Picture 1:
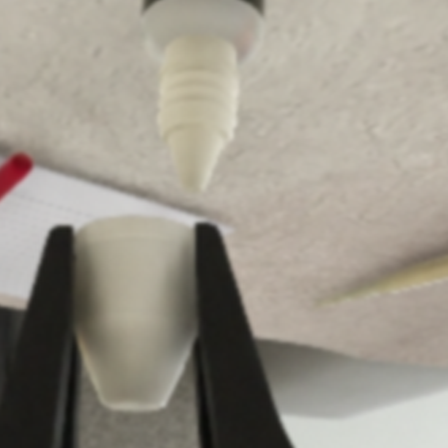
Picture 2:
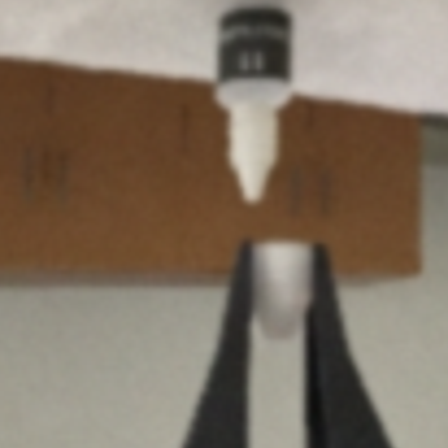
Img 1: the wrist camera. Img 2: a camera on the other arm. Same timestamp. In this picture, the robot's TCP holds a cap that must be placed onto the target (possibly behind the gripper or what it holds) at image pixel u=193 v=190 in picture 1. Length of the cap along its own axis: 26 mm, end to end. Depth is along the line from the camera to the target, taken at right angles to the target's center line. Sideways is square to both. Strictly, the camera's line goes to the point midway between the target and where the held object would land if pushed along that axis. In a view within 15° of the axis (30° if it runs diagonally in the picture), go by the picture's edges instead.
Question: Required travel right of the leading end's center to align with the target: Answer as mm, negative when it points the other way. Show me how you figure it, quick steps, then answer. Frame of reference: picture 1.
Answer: Leading end at (137, 237), target at (193, 190)
Gap along the axis ≈ 11.9 mm
Pushed straight on, it lands at (140, 167)
Its miss has a component of 53.4 px left
Scale that way ≈ 6.17 px/mm
Offset = 53.4 / 6.17 = 8.7 mm
=> +8.7
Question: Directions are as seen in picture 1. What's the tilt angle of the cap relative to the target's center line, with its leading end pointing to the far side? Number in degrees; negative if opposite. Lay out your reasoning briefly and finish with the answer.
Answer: Leading end at (137, 237)
20 mm back along its center line: (134, 367)
If it were straight, that would be at (131, 366)
The difference has a component of 0.4 px to the far side
At about 1.46 px/mm, that's 0.4 / 1.46 = 0.3 mm
Its rear end leans asin(0.3 / 20) = 1° that way, so its leading end points to the near side
=> -1
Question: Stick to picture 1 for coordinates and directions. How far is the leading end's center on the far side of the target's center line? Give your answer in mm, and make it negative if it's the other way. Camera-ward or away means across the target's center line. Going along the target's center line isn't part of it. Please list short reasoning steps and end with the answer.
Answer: Picture 1: leading end at (137, 237), target at (193, 190)
Picture 2: leading end at (279, 247), target at (253, 200)
Let g be the gap along the axis, d the offset away from picture 1's camera, and s the offset to the right in picture 1
s ≈ -8.7 mm
In picture 1 it looks 7.4 mm out along the axis: 0.92 g + 0.4 d + 0.01 s = 7.4
In picture 2 it looks 13.3 mm out along the axis: 0.99 g - 0.17 d - 0.01 s = 13.3
Solving: g = 11.9 mm, d = -8.6 mm
=> -8.6
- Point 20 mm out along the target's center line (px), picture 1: (191, 306)
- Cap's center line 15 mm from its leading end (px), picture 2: (279, 300)
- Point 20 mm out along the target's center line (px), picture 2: (253, 273)
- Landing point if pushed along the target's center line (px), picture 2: (279, 205)
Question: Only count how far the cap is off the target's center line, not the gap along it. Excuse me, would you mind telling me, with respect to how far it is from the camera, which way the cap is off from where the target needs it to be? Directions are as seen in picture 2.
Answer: Too far from the camera
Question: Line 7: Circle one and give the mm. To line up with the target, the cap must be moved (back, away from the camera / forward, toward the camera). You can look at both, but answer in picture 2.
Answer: Forward, toward the camera, 9.3 mm
